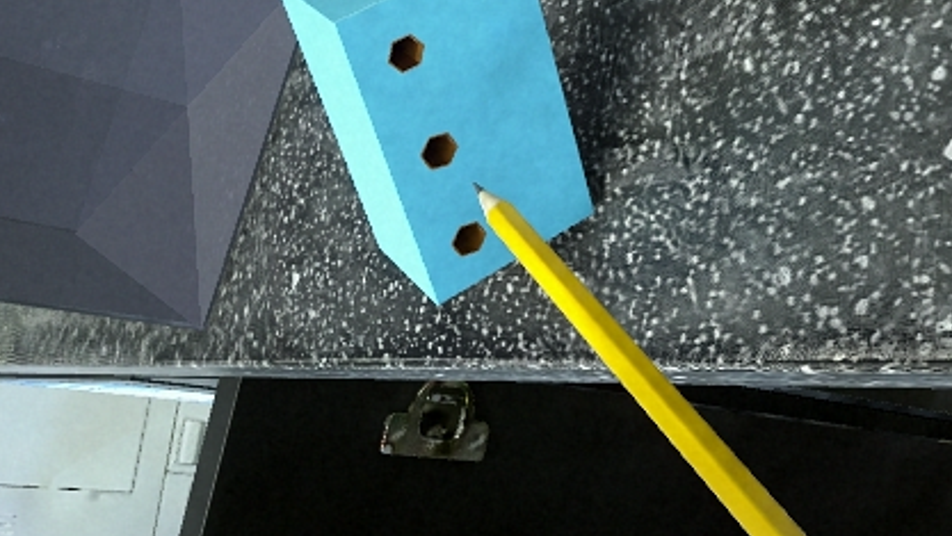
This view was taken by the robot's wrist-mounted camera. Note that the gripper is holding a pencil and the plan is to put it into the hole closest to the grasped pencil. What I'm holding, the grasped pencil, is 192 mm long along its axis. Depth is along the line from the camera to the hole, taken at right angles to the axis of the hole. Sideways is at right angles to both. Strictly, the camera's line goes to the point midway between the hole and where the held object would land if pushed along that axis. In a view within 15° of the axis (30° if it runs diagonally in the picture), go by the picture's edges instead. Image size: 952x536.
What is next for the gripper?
Swing the pencil's tail end 6.2 degrees up in the image, pivoting on its leading end. Move the pencil 0.0008 m up in the image and 0.0036 m closer to the camera. Then guide it straight in.
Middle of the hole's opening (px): (439, 151)
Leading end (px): (473, 183)
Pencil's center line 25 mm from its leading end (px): (520, 238)
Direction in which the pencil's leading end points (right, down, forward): [-0.52, -0.44, 0.73]
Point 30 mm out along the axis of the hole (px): (503, 202)
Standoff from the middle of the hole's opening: 0.0133 m
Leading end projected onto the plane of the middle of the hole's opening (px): (446, 161)
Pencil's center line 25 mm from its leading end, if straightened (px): (529, 228)
